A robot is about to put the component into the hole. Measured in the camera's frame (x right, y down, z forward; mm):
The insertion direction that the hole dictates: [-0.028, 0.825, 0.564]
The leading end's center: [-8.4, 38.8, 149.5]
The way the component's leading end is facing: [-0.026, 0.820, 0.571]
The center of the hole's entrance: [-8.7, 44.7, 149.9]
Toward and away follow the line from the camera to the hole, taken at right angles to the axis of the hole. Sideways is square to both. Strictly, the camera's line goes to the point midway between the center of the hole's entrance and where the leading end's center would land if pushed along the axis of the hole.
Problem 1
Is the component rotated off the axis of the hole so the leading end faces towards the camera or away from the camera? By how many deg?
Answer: away, 0.5 degrees
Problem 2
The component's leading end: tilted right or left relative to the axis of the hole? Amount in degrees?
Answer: right, 0.2 degrees
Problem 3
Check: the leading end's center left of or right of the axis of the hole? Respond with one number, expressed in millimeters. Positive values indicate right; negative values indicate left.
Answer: +0.3
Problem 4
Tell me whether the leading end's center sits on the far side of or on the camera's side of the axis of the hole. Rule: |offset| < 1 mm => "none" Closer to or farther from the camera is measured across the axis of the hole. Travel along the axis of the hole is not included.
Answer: far side
